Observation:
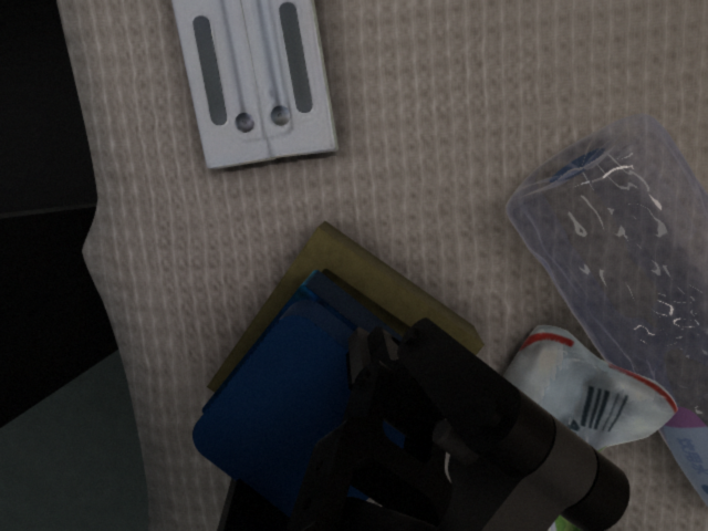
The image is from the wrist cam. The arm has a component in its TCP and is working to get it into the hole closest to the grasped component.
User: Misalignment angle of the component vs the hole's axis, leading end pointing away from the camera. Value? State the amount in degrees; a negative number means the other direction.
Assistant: 1

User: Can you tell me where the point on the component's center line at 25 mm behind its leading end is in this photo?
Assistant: [320, 391]

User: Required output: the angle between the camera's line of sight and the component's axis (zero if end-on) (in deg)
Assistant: 21

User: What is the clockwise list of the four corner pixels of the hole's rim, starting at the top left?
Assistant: [325, 267], [444, 350], [360, 457], [245, 379]

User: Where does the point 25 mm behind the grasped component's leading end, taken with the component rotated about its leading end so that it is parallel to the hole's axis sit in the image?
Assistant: [321, 393]

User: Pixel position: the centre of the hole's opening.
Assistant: [343, 365]

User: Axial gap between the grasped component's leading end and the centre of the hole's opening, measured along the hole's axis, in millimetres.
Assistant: 8.7 mm

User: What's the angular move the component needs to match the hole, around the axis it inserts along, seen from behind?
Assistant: 3 degrees counterclockwise

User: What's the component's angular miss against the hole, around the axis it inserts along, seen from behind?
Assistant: 3 degrees clockwise

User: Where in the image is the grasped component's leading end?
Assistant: [328, 369]

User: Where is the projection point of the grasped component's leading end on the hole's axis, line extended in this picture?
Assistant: [341, 372]

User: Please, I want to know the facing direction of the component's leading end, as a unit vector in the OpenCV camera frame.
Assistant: [0.07, -0.15, 0.99]
